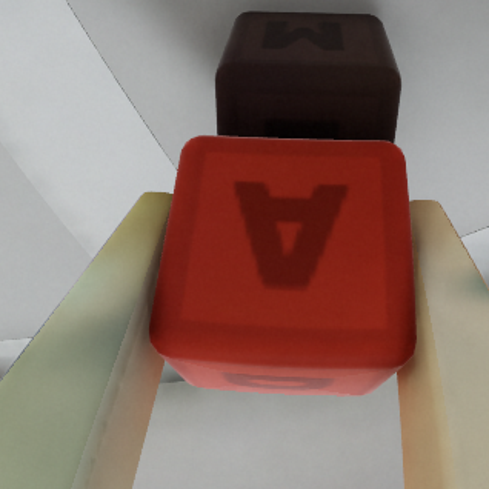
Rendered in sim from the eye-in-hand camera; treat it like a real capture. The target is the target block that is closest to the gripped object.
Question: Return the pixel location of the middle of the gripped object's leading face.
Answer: [292, 185]
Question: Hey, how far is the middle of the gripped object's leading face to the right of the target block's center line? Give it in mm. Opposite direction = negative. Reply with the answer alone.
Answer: -2.1
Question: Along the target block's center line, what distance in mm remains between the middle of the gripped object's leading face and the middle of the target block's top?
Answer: 9.0 mm
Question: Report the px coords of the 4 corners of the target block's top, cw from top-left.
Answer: [216, 74], [400, 79], [380, 221], [222, 215]
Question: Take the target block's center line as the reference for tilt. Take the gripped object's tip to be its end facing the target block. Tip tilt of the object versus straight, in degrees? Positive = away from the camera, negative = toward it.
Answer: -24°
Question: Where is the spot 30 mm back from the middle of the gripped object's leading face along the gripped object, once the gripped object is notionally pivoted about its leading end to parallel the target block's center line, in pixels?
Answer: [282, 319]
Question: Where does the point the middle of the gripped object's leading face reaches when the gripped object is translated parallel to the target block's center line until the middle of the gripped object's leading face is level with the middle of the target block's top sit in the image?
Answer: [294, 156]
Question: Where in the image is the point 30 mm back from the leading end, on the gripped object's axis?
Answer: [281, 355]
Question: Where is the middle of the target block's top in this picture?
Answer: [305, 154]
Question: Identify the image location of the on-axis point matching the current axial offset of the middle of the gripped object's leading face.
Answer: [304, 183]
